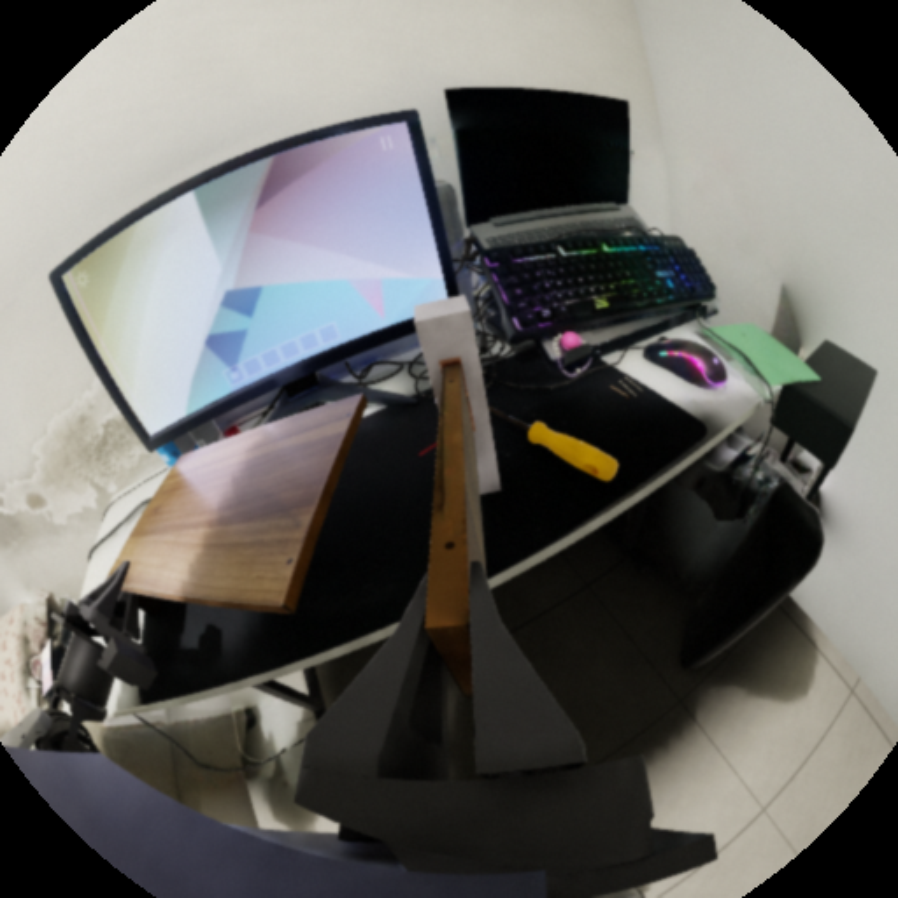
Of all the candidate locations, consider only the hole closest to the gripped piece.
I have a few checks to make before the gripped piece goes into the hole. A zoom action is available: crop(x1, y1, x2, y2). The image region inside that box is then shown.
crop(250, 310, 670, 730)
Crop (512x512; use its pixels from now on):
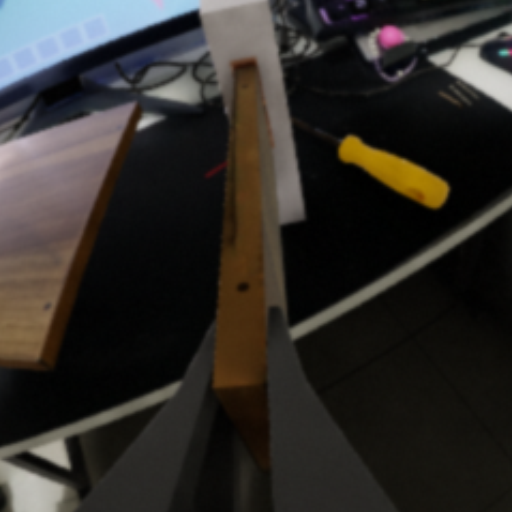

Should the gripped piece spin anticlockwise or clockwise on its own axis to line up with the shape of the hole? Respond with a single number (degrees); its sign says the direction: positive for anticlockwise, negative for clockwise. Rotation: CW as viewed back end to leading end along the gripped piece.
0

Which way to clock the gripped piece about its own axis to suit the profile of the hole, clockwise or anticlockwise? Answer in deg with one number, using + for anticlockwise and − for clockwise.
0

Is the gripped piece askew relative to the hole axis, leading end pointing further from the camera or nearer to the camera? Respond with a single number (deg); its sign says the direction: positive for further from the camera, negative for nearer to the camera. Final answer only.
+9

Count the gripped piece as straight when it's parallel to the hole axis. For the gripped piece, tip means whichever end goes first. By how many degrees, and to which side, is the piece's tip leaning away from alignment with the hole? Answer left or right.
4 degrees, right

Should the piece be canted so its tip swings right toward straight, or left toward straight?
Left
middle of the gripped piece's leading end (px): (254, 114)
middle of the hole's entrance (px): (253, 107)
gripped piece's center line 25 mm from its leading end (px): (255, 132)
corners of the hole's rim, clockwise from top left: (231, 65), (255, 60), (273, 144), (251, 149)
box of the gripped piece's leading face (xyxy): [234, 65, 273, 158]

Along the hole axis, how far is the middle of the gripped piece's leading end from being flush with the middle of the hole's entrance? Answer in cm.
Can't tell exactly at this size: roughly 0.00 to 1.90 cm. A closer look would settle it.
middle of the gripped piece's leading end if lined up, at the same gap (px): (254, 114)
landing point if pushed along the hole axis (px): (253, 107)
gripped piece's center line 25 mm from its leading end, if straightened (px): (259, 137)
